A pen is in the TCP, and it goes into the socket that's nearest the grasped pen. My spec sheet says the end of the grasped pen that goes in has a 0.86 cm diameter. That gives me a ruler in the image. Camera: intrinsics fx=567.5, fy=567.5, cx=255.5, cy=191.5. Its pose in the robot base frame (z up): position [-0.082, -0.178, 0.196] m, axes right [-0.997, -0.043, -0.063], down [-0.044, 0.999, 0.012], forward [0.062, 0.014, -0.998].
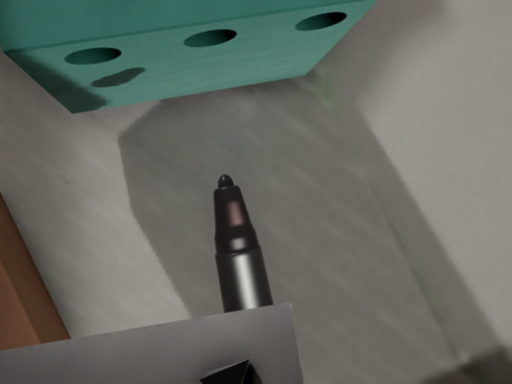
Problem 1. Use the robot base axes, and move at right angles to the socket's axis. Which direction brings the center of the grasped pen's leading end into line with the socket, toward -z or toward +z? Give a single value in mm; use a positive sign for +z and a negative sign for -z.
-0.1
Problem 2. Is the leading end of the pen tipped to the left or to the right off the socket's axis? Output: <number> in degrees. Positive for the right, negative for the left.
0
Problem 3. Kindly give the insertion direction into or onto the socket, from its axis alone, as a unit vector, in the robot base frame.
[0.23, -0.97, 0.00]
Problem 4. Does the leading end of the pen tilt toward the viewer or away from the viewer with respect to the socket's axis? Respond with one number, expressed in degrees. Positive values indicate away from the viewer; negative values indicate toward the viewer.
-2
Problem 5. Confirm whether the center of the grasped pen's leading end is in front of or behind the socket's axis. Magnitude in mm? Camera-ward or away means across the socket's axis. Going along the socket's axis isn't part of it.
0.2 mm behind
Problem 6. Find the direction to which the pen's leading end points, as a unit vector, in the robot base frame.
[0.22, -0.97, 0.03]
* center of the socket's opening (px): (210, 38)
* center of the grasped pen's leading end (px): (223, 174)
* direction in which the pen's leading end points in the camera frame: [-0.18, -0.98, -0.03]
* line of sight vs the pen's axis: 89°
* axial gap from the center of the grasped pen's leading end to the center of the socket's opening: 30.7 mm
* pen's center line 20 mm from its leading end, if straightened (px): (240, 261)
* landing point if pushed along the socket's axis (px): (198, 41)
